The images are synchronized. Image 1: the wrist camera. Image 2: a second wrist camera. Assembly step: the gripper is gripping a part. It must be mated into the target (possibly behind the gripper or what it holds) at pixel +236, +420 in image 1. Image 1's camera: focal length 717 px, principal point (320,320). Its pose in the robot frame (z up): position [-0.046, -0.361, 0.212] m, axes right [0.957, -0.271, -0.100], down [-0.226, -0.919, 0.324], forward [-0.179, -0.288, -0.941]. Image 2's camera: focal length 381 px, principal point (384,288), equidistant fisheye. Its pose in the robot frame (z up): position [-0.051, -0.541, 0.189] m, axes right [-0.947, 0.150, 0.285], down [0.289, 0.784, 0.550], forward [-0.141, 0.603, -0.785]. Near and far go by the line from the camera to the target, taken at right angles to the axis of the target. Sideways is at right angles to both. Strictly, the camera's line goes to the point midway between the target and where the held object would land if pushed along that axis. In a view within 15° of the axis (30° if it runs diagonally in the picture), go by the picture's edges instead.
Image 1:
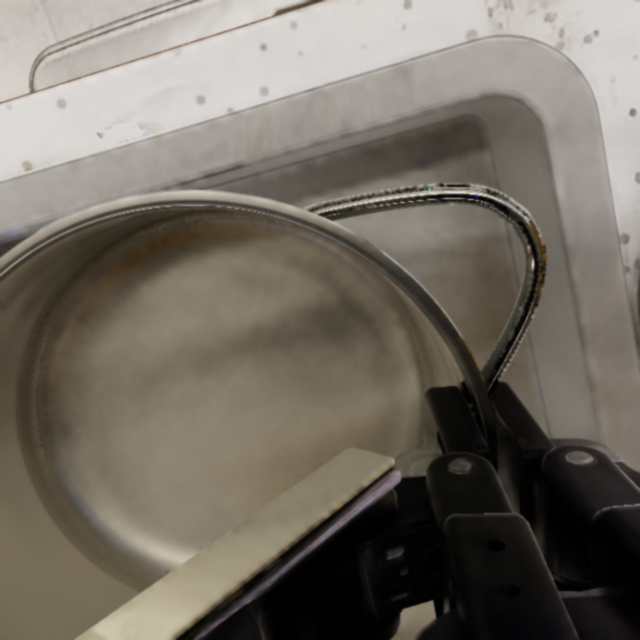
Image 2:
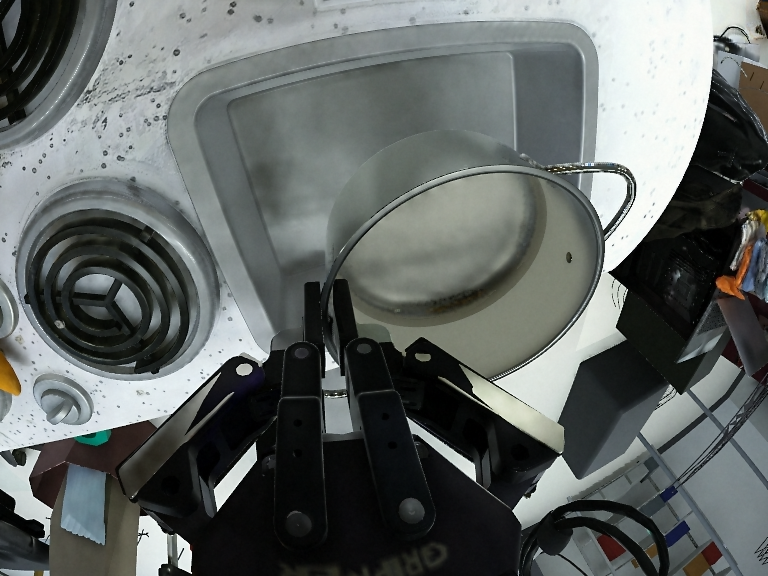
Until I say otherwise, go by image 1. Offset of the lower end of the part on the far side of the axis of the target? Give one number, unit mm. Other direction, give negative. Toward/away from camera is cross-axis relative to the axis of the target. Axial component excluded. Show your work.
Image 1: leading end at (235,404), target at (236,420)
Image 2: leading end at (435,229), target at (433,190)
Let g be the gap along the axis, d the offset away from image 1's camera, and s the offset to the right in image 1
s ≈ -2.6 mm
In image 1 it looks -4.3 mm out along the axis: 0.49 g + 0.87 d + 0.01 s = -4.3
In image 2 it looks 14.6 mm out along the axis: 0.52 g - 0.15 d - 0.84 s = 14.6
Solving: g = 19.3 mm, d = -15.8 mm
Answer: -15.8
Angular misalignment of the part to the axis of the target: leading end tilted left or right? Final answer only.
left
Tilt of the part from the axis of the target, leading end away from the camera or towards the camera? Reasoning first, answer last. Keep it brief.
If it were straight, the part would be seen about 28° from end-on
It's seen about 20° from end-on
Its rear end leans 28 - 20 = 8° towards the camera, so its leading end points away from the camera
Answer: away
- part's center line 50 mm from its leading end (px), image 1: (210,473)
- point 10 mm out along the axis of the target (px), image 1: (229,435)
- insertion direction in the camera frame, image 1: [0.10, -0.32, 0.94]
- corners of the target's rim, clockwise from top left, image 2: (188,104), (584,43), (571,255), (282,348)
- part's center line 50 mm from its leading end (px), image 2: (466,291)
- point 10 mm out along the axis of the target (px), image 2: (441,196)
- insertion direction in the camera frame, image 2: [-0.28, -0.55, 0.79]
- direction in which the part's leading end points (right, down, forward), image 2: [-0.17, -0.65, 0.74]
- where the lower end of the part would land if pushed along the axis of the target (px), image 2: (422,215)
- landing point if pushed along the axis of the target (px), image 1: (247,378)
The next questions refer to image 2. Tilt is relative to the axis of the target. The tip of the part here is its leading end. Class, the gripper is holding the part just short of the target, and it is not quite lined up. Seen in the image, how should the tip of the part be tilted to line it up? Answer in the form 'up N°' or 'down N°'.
down 9°
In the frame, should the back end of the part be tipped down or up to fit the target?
up
